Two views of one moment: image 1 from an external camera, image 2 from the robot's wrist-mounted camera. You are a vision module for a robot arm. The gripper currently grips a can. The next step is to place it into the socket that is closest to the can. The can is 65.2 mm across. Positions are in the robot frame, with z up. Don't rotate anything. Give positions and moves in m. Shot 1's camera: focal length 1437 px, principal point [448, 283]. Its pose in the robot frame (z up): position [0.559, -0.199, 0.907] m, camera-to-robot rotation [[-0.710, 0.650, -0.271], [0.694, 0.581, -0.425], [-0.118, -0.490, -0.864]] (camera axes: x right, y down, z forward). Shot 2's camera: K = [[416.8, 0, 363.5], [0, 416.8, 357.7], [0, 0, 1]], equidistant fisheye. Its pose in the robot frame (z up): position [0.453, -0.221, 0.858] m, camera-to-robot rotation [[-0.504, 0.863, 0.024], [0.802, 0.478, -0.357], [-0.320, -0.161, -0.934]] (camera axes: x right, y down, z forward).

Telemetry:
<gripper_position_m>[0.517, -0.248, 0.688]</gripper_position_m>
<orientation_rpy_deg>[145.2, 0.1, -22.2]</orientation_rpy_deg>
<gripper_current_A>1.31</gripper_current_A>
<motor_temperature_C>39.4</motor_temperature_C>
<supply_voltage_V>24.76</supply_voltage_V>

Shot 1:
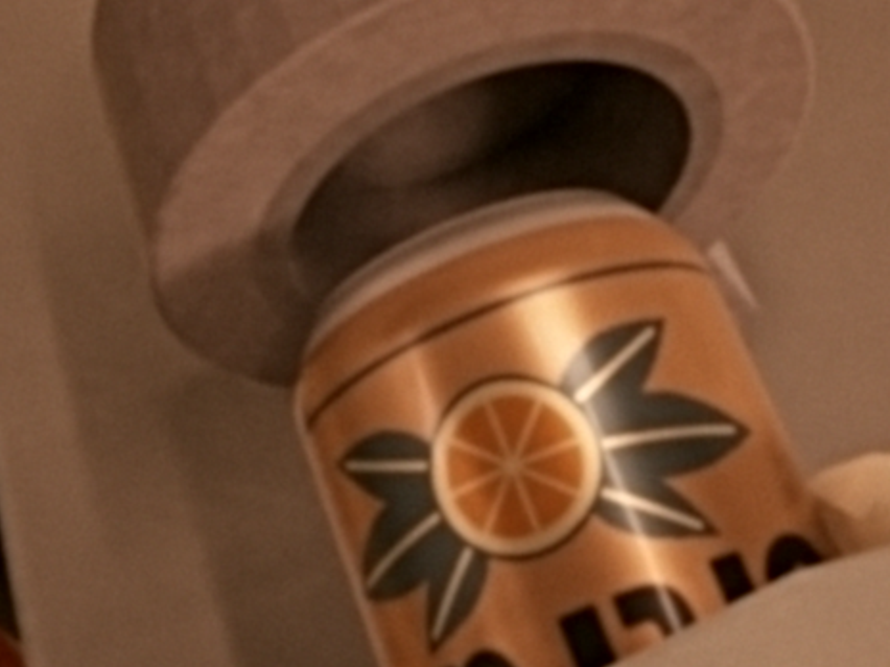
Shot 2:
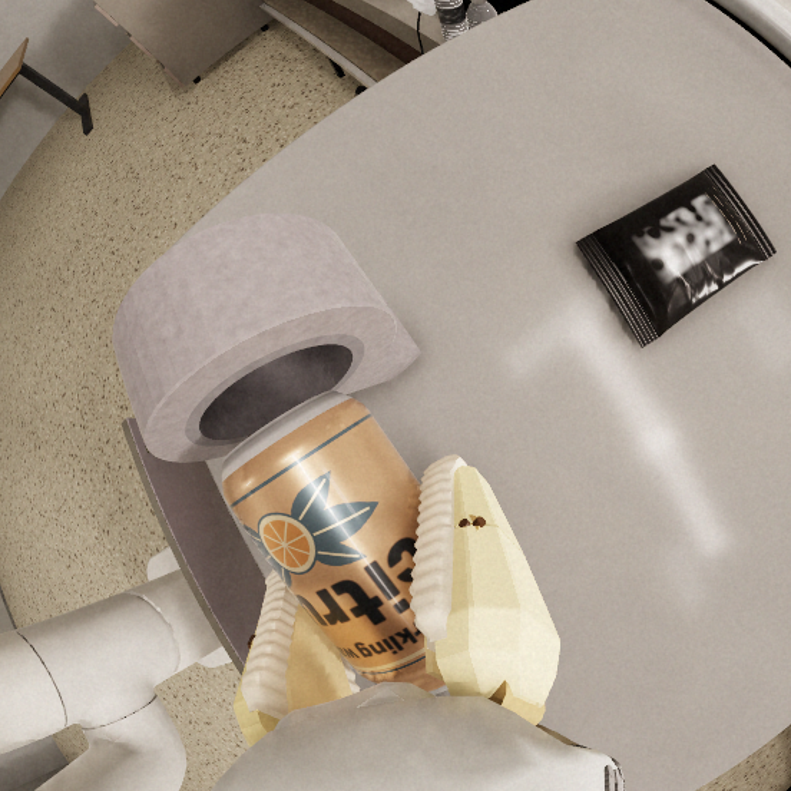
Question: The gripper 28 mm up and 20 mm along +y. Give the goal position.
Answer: [0.517, -0.228, 0.716]
